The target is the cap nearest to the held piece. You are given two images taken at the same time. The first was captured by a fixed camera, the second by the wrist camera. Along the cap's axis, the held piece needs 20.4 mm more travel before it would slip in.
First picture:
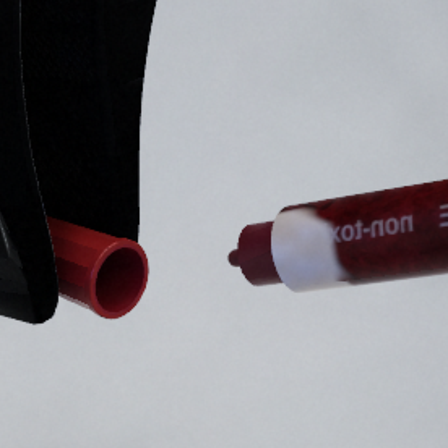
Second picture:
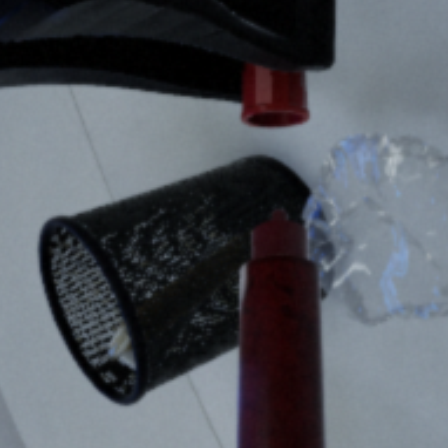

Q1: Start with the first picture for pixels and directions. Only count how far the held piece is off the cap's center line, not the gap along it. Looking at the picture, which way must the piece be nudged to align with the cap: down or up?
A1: Down
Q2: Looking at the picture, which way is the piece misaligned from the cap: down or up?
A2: Up
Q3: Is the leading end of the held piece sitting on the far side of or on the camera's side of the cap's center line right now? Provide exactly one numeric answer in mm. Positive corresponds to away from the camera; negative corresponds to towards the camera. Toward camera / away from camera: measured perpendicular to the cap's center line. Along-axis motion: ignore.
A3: 1
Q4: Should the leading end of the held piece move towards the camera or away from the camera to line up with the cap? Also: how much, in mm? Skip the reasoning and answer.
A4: 1 mm towards
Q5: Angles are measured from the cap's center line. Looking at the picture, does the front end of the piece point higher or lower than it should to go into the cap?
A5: lower
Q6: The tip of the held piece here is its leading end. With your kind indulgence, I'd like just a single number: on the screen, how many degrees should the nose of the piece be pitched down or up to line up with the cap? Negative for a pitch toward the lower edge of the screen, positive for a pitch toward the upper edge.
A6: +22°
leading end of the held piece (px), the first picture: (229, 259)
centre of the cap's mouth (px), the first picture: (120, 280)
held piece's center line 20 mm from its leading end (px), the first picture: (331, 244)
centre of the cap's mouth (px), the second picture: (275, 119)
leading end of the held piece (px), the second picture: (279, 209)
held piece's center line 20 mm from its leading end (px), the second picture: (280, 306)
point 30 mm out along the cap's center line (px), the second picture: (280, 263)
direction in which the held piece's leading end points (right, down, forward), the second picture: [-0.01, -0.74, 0.68]
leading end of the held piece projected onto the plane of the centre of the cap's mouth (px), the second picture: (276, 106)
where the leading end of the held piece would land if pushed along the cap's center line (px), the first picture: (143, 230)
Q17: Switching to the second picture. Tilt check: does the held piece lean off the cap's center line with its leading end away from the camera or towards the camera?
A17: away
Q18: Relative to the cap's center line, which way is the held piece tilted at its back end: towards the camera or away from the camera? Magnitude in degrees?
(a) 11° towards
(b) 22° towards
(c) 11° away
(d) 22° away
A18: b
